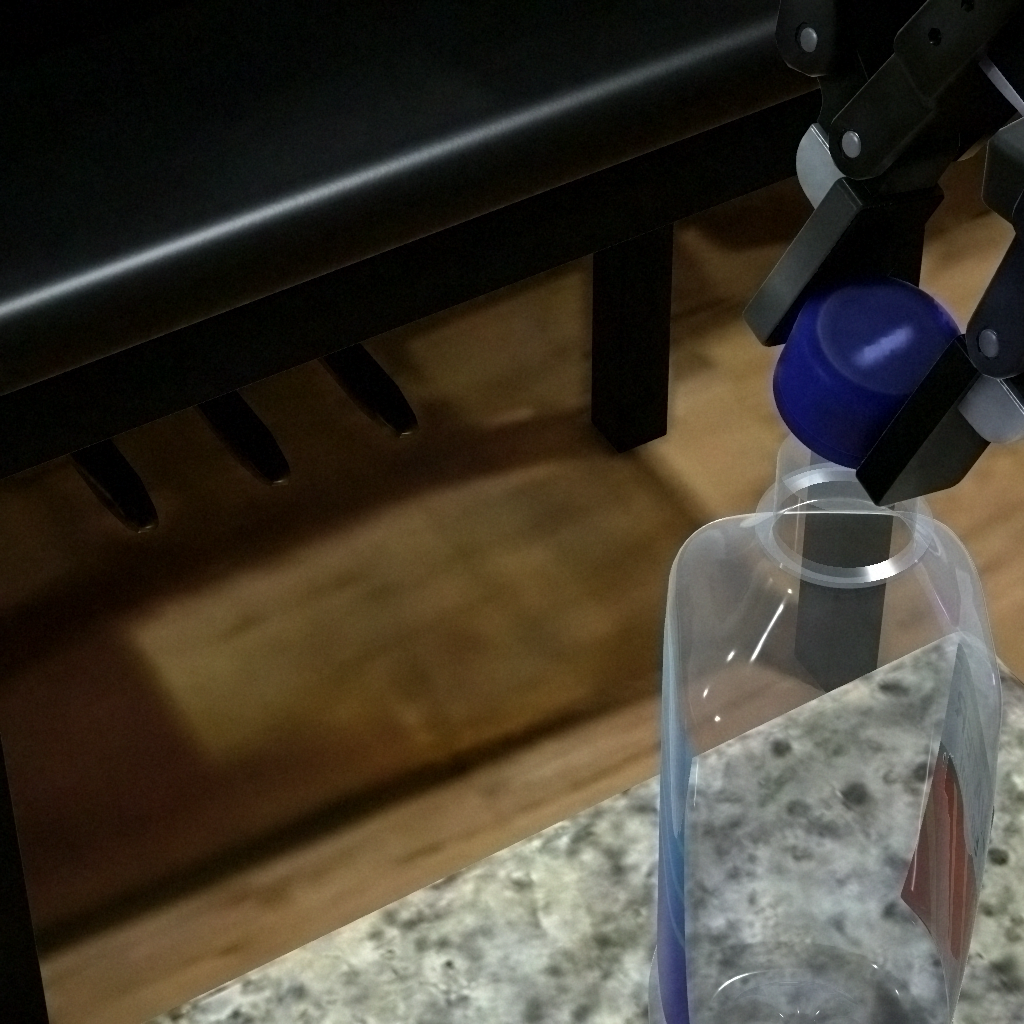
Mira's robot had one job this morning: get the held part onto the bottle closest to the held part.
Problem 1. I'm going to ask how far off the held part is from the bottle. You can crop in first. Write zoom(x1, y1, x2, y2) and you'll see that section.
zoom(650, 320, 940, 610)
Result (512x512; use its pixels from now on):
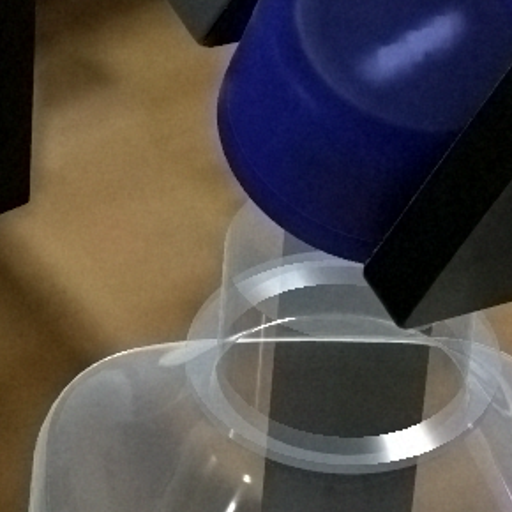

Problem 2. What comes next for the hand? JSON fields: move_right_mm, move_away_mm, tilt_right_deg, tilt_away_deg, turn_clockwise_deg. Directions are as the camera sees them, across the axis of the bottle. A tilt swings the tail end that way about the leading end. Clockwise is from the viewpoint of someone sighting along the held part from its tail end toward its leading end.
{"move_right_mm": -0.5, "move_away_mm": -3.4, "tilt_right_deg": -12, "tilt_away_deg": 10, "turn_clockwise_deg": 0}
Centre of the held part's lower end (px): (367, 139)
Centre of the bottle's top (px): (352, 251)
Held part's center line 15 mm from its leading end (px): (409, 50)
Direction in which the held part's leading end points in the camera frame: [-0.18, 0.54, 0.82]
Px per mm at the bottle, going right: 10.1
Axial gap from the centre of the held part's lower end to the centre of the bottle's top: 12 mm
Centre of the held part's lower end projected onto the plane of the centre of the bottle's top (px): (359, 228)
